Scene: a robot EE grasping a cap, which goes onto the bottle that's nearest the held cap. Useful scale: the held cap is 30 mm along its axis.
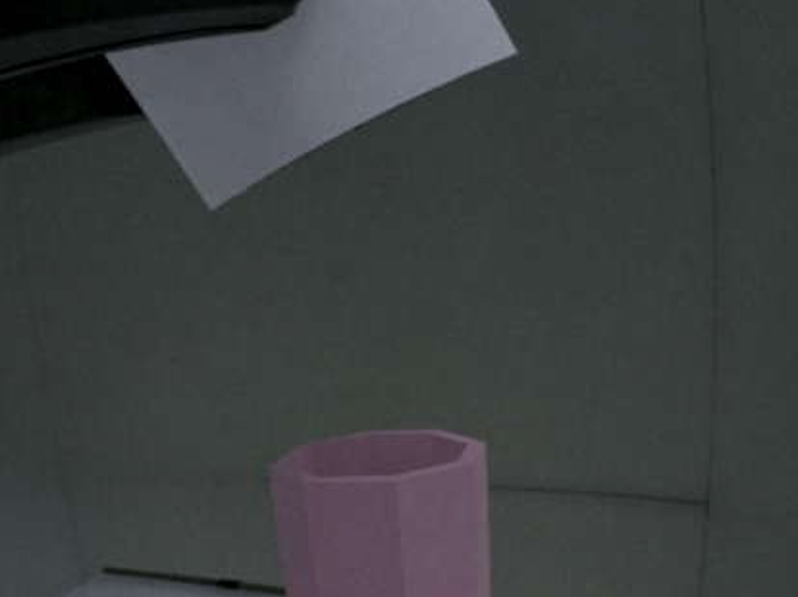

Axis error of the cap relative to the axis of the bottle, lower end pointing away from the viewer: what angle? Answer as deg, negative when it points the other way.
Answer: 9.3
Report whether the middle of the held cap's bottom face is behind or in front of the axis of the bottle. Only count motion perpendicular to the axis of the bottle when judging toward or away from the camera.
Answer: In front
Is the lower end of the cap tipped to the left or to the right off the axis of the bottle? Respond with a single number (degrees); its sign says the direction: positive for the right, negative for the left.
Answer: 24.2
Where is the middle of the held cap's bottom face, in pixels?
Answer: (360, 125)
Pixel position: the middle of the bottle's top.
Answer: (376, 452)
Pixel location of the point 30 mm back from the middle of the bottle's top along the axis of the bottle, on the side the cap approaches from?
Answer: (345, 100)
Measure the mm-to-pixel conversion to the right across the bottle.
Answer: 11.8
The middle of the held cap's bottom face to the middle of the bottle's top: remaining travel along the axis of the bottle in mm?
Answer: 26.3 mm
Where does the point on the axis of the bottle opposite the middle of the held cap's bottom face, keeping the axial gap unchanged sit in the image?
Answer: (349, 143)
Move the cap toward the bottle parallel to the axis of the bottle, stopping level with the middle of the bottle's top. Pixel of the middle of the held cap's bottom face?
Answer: (391, 477)
